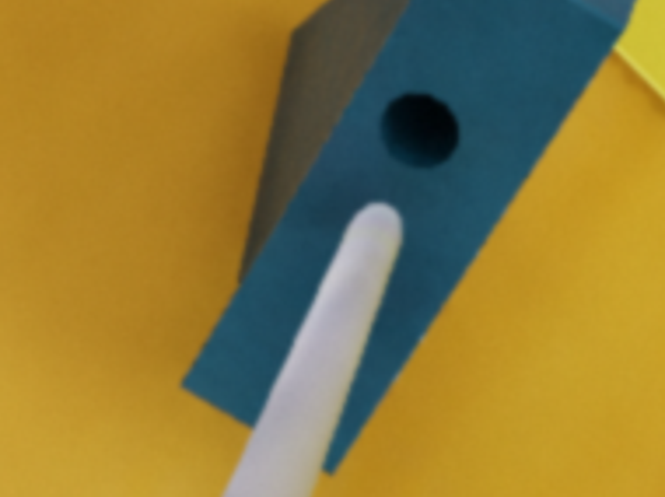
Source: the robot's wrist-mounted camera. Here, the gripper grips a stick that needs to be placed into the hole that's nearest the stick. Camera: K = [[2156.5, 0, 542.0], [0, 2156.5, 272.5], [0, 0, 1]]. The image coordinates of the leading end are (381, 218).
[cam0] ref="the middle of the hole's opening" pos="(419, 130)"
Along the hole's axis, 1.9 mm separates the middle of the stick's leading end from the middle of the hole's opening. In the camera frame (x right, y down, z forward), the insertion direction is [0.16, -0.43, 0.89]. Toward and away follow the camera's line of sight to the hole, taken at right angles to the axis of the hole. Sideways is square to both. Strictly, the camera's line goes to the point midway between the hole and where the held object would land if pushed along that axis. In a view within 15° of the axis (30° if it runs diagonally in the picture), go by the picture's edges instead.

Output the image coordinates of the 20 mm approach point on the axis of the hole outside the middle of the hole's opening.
(369, 219)
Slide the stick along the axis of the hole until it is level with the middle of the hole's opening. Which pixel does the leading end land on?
(386, 210)
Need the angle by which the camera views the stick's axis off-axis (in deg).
26.8
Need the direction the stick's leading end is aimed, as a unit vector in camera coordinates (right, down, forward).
[0.10, -0.44, 0.89]
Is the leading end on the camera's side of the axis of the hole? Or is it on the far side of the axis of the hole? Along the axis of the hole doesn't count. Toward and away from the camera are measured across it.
far side
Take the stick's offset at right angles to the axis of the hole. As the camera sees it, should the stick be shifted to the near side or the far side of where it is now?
the near side
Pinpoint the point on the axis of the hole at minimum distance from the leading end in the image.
(414, 138)
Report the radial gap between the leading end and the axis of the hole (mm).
8.9
